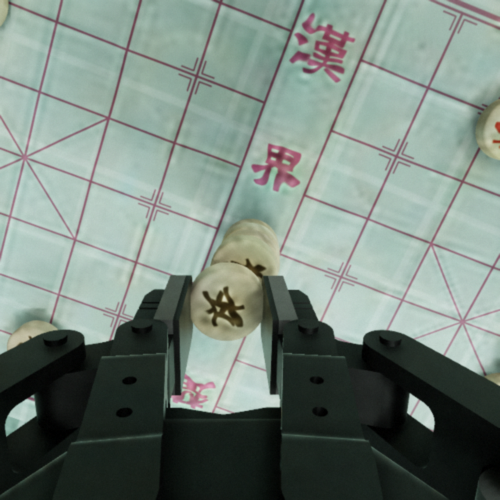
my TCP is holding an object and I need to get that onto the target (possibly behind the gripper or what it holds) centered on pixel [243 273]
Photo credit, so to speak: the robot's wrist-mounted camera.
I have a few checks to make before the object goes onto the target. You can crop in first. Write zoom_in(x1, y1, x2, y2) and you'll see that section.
zoom_in(140, 210, 300, 370)
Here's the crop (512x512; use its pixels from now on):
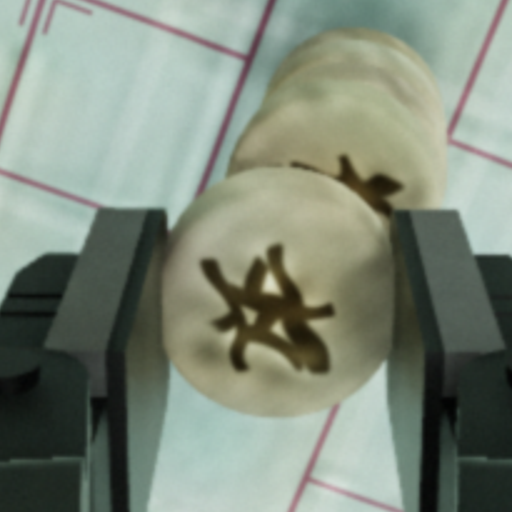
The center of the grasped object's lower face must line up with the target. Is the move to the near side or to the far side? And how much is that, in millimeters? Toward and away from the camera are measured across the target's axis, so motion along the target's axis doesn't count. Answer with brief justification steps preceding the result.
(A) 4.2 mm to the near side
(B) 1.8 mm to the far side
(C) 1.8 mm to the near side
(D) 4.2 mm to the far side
Leading end at [278, 273], target at [330, 202]
Gap along the axis ≈ 13.9 mm
Pushed straight on, it lands at [290, 228]
Its miss has a component of 34.0 px to the far side
Scale that way ≈ 8.18 px/mm
Offset = 34.0 / 8.18 = 4.2 mm
Answer: A
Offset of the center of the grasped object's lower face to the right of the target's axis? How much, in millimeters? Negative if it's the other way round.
-3.7
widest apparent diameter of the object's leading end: 235 px
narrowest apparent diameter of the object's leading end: 216 px
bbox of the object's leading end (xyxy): [161, 162, 395, 379]
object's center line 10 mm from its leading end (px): [278, 312]
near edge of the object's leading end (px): [303, 164]
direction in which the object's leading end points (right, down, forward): [-0.04, -0.30, 0.95]
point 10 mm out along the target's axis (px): [324, 233]
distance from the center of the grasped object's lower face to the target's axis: 5.6 mm
